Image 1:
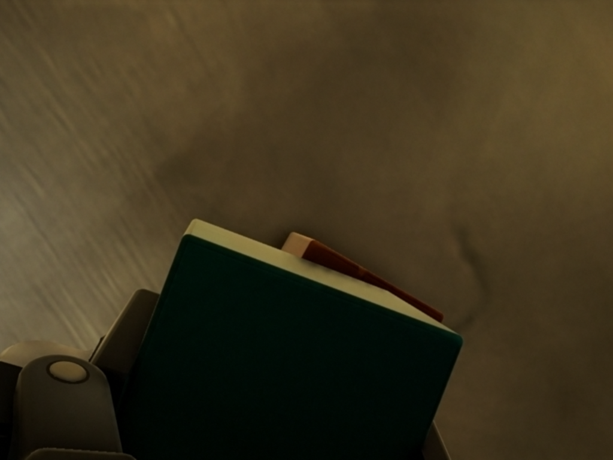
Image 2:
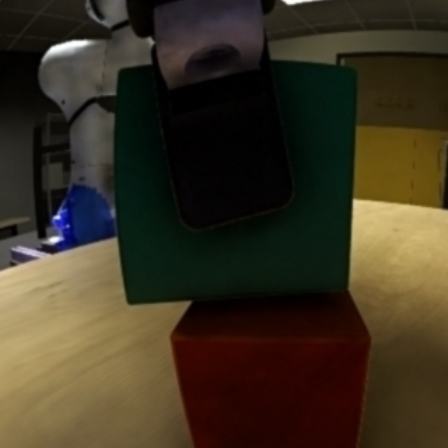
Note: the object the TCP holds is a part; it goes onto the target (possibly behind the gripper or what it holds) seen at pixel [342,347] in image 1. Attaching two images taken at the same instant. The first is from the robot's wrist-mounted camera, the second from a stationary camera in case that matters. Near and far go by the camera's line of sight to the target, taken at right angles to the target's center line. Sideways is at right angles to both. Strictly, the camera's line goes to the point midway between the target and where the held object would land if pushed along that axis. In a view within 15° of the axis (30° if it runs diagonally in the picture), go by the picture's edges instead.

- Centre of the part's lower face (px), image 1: (255, 355)
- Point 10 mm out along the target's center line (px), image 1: (351, 357)
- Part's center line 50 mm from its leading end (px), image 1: (272, 431)
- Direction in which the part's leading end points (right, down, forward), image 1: [-0.13, -0.07, 0.99]
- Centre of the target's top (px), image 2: (272, 297)
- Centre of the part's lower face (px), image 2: (237, 268)
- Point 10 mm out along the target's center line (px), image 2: (272, 255)
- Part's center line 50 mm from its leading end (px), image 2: (236, 90)
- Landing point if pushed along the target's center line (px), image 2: (237, 274)
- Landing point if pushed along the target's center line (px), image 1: (255, 353)
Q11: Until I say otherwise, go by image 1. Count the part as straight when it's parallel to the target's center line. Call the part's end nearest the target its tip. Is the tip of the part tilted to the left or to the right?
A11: The tip is tilted to the right.
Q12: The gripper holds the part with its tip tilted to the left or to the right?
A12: The tip is tilted to the right.
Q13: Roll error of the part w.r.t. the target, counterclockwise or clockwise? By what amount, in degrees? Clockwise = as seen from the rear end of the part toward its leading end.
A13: Counterclockwise, 9 degrees
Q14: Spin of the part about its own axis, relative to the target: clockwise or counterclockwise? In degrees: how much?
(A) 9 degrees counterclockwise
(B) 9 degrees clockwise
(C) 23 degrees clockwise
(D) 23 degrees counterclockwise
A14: A
